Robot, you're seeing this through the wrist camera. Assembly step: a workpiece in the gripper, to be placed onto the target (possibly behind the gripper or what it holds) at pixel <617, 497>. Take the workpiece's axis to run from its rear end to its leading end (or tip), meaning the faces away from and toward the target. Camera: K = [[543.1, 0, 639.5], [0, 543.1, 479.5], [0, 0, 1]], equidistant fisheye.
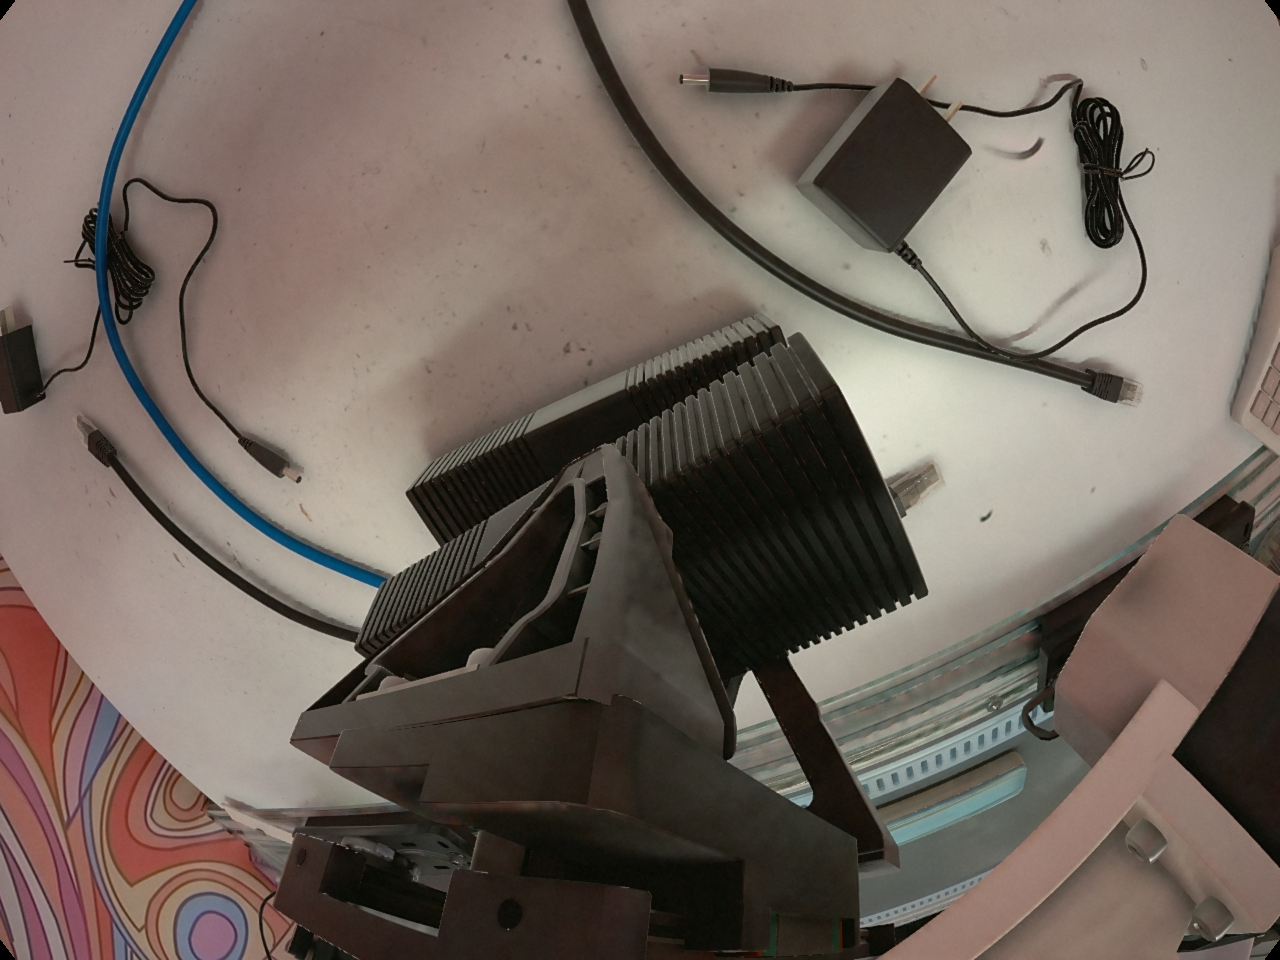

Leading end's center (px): (622, 562)
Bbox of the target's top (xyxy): [402, 322, 840, 627]
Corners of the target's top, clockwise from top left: (402, 492), (780, 322), (840, 501), (497, 627)
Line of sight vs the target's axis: 28 degrees
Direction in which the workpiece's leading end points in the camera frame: [0.01, -0.59, 0.81]
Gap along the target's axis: 38.4 mm
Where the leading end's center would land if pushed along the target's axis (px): (627, 496)
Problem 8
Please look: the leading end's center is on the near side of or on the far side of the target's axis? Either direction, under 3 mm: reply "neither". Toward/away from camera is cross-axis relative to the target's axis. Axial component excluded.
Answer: neither
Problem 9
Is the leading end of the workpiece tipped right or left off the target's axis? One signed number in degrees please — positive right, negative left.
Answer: -1
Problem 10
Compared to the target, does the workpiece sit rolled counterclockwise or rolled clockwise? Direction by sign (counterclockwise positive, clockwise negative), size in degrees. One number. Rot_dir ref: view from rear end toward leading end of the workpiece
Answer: 10
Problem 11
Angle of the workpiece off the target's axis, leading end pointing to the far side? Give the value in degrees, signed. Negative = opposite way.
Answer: -10
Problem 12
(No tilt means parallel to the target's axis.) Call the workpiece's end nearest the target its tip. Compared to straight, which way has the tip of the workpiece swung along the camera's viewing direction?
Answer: Toward the camera
